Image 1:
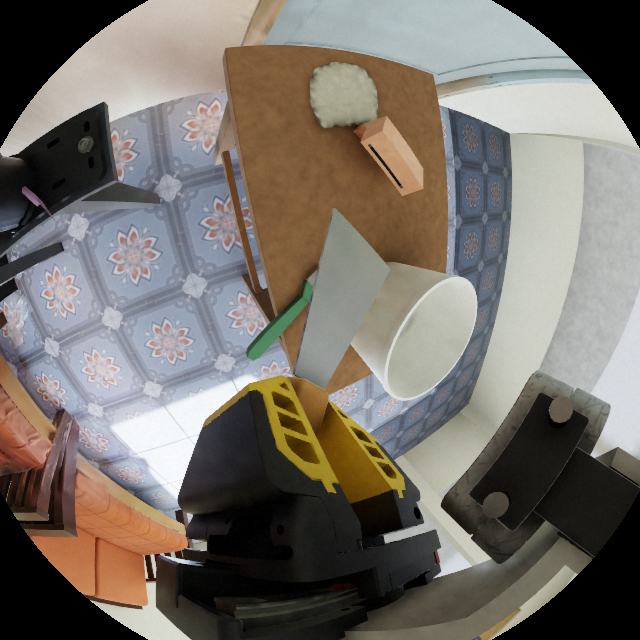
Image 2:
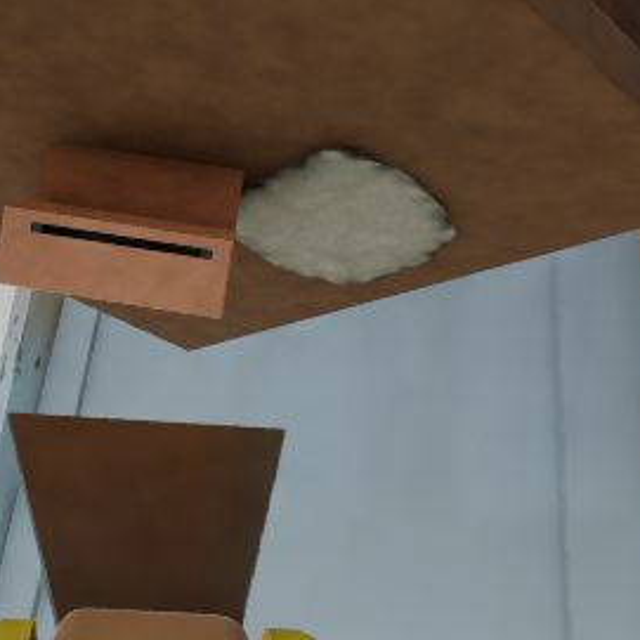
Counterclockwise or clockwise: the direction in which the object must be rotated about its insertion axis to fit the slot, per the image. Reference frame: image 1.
clockwise

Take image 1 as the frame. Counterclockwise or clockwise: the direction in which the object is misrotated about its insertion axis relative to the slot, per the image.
counterclockwise

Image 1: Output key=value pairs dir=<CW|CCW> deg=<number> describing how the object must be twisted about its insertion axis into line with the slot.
dir=CW deg=4.3

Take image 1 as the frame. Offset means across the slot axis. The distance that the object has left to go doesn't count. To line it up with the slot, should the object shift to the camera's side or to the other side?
the other side

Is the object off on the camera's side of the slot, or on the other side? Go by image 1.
the camera's side

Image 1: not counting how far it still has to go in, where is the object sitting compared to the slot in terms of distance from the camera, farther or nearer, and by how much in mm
nearer, 38.0 mm

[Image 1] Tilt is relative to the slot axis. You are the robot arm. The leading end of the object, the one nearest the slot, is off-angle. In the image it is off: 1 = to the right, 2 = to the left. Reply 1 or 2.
1

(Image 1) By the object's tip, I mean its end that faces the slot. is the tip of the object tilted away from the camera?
yes

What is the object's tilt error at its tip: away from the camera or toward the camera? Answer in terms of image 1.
The tip is off by 4.0° away from the camera.
